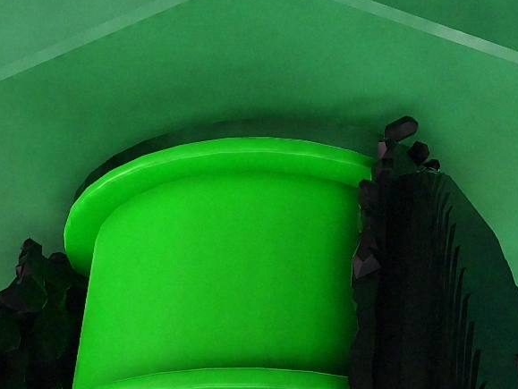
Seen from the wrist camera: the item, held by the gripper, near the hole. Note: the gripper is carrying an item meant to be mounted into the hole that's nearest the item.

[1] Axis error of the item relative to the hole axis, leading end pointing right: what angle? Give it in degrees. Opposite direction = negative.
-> 3.9
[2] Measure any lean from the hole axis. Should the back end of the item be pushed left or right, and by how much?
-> Right, 3.9°
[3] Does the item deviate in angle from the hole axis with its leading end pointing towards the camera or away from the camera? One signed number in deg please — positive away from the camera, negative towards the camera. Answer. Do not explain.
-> 3.0
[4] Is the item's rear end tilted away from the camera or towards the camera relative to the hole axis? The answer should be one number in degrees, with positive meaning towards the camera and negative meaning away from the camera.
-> 3.0
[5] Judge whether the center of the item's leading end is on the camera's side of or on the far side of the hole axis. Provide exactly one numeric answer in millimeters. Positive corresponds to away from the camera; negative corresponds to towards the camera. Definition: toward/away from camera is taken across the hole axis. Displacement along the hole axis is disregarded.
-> -5
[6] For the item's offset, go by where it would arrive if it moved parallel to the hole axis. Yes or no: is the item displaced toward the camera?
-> Yes
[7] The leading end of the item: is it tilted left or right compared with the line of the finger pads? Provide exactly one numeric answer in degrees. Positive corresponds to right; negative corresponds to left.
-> -0.6
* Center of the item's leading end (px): (262, 234)
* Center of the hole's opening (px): (261, 221)
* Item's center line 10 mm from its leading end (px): (259, 341)
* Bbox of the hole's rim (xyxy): [70, 118, 449, 297]
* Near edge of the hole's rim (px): (256, 117)
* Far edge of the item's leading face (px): (265, 318)
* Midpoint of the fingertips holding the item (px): (253, 235)
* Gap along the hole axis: 4 mm
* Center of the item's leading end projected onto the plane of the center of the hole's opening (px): (261, 197)
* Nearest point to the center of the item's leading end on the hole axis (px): (262, 257)
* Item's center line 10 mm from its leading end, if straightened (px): (267, 343)
